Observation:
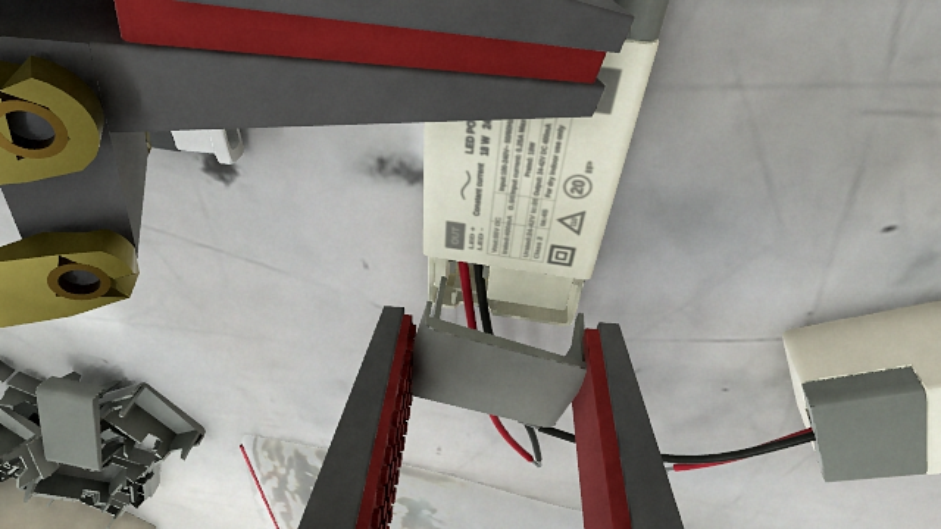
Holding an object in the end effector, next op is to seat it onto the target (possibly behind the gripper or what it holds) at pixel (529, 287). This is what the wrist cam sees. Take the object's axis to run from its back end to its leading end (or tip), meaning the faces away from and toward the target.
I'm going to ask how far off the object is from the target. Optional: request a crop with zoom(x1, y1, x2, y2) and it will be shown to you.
zoom(350, 200, 570, 420)
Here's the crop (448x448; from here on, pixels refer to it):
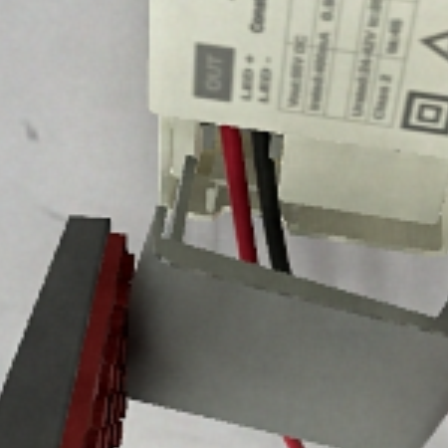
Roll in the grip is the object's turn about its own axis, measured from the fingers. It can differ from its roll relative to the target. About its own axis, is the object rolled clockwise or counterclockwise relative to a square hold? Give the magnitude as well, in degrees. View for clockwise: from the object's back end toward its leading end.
13° clockwise
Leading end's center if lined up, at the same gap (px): (361, 198)
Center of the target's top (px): (363, 177)
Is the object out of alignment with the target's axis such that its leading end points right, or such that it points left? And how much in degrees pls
4° left
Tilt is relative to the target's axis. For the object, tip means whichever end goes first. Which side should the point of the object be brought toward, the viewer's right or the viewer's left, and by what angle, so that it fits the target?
The viewer's right, 4°
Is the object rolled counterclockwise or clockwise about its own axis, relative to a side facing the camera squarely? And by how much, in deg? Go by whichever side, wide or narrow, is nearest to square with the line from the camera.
16° clockwise
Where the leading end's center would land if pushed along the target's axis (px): (307, 232)
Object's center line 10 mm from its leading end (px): (301, 316)
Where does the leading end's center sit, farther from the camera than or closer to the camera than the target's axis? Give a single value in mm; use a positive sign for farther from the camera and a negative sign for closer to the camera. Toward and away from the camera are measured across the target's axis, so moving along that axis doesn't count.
10.6
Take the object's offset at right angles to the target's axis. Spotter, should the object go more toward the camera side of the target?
Yes
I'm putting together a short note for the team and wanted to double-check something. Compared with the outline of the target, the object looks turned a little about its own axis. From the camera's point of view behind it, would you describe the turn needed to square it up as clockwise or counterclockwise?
Counterclockwise
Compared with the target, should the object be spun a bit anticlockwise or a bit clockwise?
anticlockwise
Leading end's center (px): (304, 253)
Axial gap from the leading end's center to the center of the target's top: 3.6 mm
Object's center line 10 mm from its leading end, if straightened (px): (294, 315)
